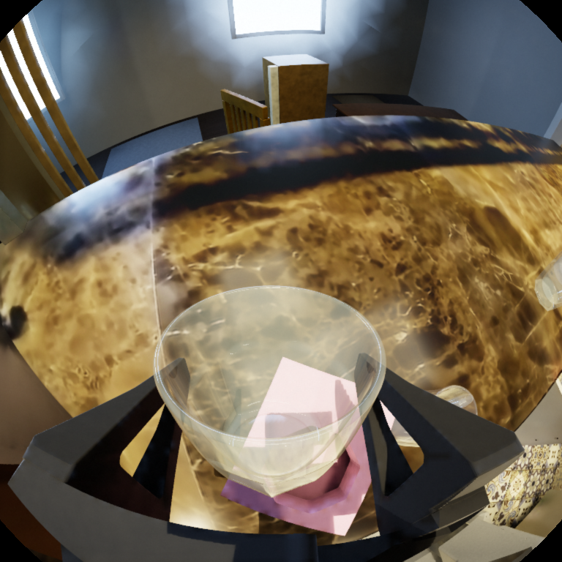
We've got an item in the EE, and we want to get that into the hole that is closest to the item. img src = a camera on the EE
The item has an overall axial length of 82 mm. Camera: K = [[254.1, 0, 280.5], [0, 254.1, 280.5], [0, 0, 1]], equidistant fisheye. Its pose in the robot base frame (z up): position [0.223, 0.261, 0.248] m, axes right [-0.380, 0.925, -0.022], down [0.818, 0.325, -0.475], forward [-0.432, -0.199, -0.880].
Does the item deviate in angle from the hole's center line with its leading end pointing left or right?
left
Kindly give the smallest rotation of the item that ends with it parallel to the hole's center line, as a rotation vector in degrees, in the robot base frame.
[-12, 33, 0]
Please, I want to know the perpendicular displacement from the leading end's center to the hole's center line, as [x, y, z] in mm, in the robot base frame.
[16.7, 35.1, 0.0]
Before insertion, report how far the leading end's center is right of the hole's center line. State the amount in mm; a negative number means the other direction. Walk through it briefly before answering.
Leading end at (272, 447), hole at (311, 471)
Gap along the axis ≈ 50.7 mm
Pushed straight in, it lands at (276, 437)
Its miss has a component of 35.2 px left
Scale that way ≈ 1.35 px/mm
Offset = 35.2 / 1.35 = 26.1 mm
=> -26.1
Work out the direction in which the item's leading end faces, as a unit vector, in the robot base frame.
[0.55, 0.20, -0.81]
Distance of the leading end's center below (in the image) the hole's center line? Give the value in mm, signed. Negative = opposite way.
-28.8
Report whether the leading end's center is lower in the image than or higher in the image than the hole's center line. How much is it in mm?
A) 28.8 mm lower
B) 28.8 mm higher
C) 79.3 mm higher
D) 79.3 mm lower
B
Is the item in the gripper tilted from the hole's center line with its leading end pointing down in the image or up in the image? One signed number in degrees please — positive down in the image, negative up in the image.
35
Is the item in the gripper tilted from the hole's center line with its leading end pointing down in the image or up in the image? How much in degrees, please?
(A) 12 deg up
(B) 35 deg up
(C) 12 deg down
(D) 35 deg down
D
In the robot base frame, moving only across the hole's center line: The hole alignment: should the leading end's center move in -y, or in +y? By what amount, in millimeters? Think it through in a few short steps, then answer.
Move right ≈ 26.1 mm, along [-0.38, 0.92, 0.00]
Move down in the image ≈ 28.8 mm, along [0.92, 0.38, 0.00]
y: 26.1 × 0.92 + 28.8 × 0.38 = 35.0 mm
=> 35.0 mm +y
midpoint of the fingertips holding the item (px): (270, 368)
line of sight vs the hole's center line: 16 deg
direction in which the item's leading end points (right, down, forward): [-0.01, 0.90, 0.44]
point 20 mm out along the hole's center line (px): (314, 478)
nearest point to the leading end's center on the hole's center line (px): (319, 491)
